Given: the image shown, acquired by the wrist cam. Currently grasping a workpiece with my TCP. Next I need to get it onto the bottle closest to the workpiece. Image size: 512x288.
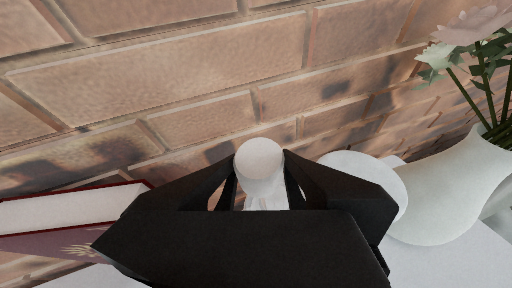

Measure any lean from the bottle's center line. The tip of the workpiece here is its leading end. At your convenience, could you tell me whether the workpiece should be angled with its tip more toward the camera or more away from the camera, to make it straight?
Toward

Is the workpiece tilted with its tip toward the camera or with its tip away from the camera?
It's tilted 7° with its tip away from the camera.

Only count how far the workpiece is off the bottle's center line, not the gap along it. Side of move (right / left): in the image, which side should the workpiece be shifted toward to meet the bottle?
Right

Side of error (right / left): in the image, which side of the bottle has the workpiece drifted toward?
Left

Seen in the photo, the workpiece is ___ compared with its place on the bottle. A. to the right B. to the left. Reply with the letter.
B
